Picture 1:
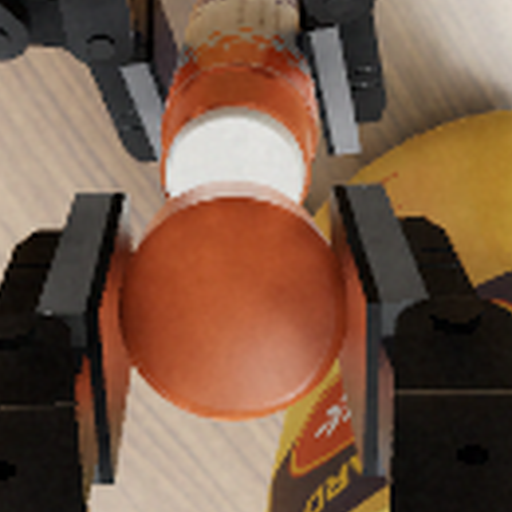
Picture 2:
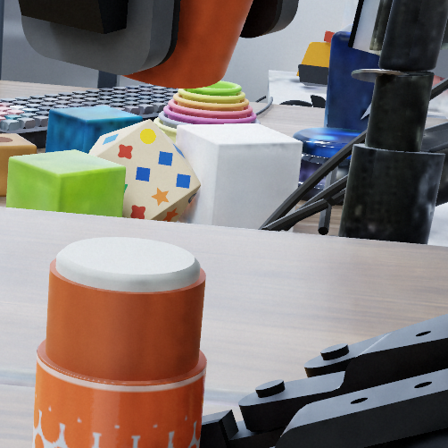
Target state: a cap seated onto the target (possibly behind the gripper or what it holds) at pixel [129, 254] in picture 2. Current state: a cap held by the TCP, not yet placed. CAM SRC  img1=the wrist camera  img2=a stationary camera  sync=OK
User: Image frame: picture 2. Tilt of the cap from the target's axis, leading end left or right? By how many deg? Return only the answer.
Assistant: 14° left
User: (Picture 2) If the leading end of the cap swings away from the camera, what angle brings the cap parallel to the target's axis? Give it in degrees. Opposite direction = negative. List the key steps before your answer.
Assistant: If it were straight, the cap would be seen about 82° from end-on
It's seen about 68° from end-on
Its tail end leans 82 - 68 = 14° toward the camera, so its leading end points away from the camera
Answer: -14
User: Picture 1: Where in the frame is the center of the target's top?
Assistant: [233, 177]
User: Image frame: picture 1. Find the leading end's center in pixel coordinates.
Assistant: [231, 278]
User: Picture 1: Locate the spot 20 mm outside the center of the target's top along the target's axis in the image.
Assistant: [226, 234]
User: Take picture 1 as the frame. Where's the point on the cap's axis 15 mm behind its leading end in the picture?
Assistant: [233, 298]
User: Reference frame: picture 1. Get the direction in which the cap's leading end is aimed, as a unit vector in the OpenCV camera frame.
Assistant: [0.01, 0.09, 1.00]
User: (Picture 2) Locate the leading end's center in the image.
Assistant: [138, 43]
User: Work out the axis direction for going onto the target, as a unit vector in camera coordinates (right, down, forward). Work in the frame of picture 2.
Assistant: [-0.05, 0.94, 0.34]
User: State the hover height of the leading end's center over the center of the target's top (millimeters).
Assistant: 33.0
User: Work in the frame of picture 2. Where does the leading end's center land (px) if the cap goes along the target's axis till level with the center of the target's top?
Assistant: [123, 256]
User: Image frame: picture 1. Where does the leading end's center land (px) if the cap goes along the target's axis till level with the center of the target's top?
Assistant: [243, 178]
